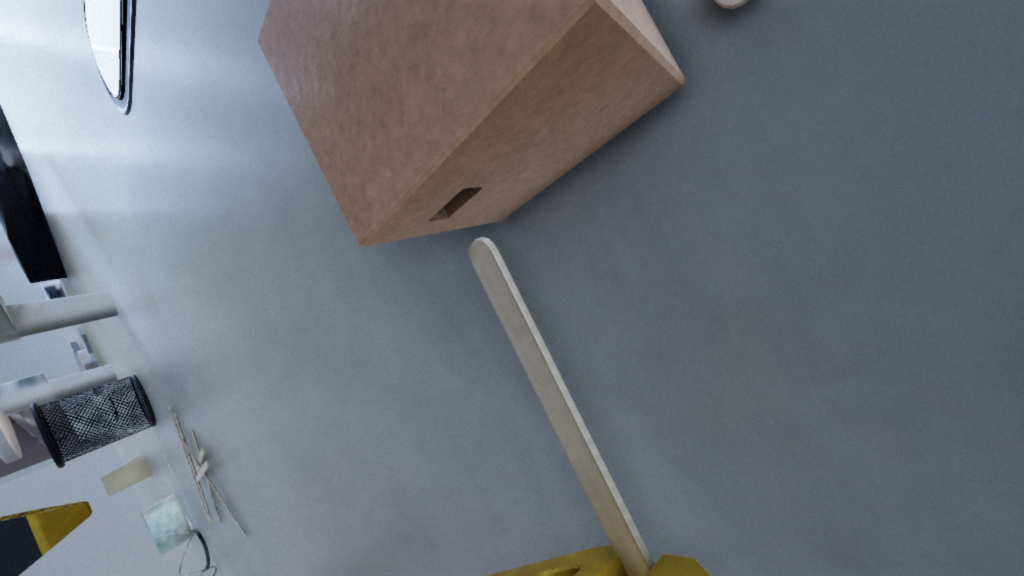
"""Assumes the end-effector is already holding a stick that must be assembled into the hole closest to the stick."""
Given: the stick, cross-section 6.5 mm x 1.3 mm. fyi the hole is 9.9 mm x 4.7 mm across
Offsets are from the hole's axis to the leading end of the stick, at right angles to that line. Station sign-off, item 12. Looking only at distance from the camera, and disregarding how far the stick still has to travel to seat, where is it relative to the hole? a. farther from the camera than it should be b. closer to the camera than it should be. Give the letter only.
b
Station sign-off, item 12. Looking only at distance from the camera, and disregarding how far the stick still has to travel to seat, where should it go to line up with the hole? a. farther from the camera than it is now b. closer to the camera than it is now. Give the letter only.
a
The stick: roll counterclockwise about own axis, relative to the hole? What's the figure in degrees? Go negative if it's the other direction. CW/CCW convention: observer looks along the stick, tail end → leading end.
17
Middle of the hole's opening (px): [454, 204]
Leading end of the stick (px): [475, 239]
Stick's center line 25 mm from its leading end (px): [551, 392]
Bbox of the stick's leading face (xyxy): [464, 231, 487, 248]
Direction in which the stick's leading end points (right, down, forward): [-0.45, -0.89, 0.02]
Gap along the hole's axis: 7 mm
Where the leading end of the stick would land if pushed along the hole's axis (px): [453, 196]
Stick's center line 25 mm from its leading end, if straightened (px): [554, 392]
